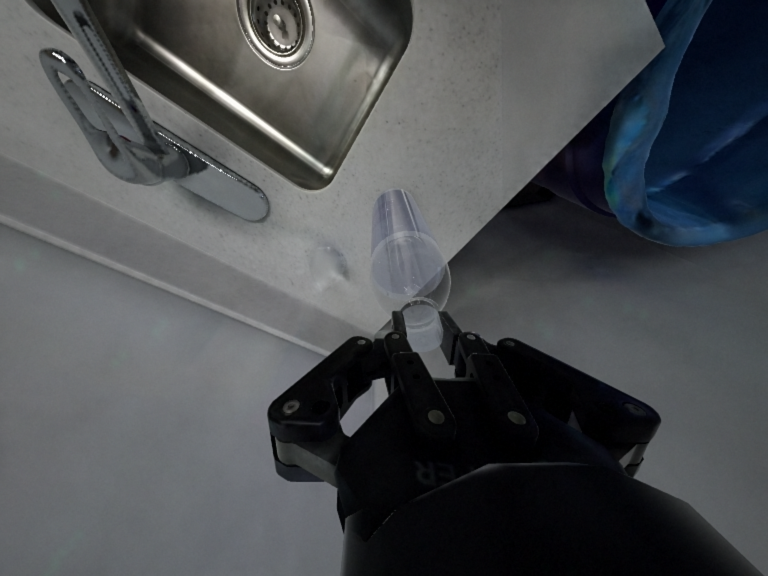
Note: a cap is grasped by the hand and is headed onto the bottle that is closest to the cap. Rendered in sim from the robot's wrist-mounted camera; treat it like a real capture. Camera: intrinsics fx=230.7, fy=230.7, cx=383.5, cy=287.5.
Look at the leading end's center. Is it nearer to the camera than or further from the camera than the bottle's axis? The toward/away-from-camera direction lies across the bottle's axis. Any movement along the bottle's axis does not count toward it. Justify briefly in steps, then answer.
Leading end at (418,320), bottle at (417,316)
Gap along the axis ≈ 1.9 mm
Pushed straight on, it lands at (418,318)
Its miss has a component of 1.7 px further from the camera
Scale that way ≈ 1.0 px/mm
Offset = 1.7 / 1.0 = 1.7 mm
Answer: Further
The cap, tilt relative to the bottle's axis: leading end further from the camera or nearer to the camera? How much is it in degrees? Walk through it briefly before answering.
If it were straight, the cap would be seen about 44° from end-on
It's seen about 45° from end-on
Its back end leans 45 - 44 = 1° further from the camera, so its leading end points nearer to the camera
Answer: 1° nearer
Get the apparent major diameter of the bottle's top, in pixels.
45
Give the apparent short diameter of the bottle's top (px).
33
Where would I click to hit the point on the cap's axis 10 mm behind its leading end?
(420,330)
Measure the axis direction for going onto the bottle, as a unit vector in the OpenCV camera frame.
[-0.03, -0.57, 0.82]
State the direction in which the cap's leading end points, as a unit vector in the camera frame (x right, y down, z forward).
[-0.01, -0.59, 0.81]
